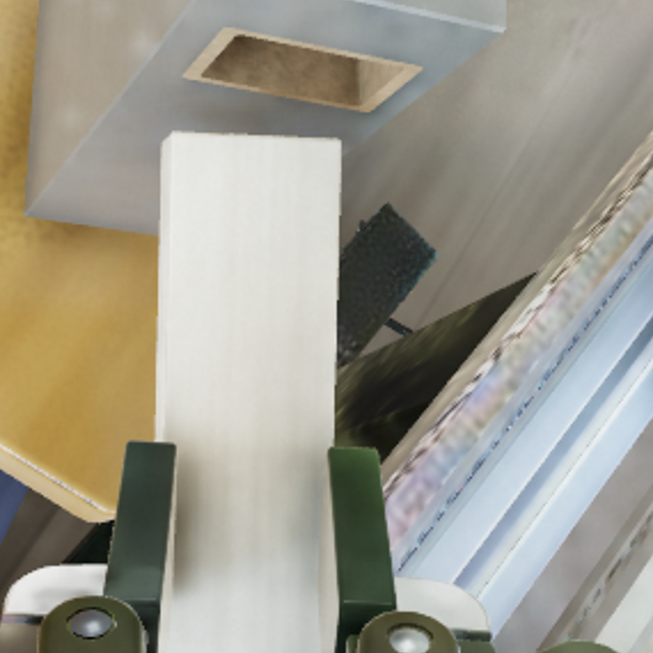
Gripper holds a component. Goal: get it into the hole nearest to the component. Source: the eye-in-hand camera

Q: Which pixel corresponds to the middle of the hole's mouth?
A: (301, 72)
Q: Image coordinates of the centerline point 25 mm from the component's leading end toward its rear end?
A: (245, 310)
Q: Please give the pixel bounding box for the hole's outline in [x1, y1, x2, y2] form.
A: [198, 33, 406, 107]
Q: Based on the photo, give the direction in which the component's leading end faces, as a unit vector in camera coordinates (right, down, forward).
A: [0.03, -1.00, -0.03]
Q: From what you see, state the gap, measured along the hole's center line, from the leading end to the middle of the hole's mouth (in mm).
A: 7.4 mm
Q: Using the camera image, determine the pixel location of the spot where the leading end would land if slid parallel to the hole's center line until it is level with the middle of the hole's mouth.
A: (251, 92)
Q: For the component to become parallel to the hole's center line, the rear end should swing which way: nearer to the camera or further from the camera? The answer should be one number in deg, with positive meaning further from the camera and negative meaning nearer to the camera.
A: -16
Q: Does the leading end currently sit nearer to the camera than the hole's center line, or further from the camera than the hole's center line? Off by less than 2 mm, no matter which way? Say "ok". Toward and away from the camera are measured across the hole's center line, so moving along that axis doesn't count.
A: further
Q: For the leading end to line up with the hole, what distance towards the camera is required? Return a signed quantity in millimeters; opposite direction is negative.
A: 7.7
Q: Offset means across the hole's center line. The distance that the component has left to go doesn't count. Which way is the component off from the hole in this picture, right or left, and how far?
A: Left, 7.2 mm
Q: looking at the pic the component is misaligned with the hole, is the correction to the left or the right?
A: to the right
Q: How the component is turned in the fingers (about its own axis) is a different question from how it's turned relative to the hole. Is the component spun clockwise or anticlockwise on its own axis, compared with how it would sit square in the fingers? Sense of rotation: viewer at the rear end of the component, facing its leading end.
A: clockwise
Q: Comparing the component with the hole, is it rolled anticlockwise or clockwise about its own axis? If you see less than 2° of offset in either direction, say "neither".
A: anticlockwise
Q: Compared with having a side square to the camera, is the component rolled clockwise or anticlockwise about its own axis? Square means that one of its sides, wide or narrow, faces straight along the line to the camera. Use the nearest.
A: clockwise
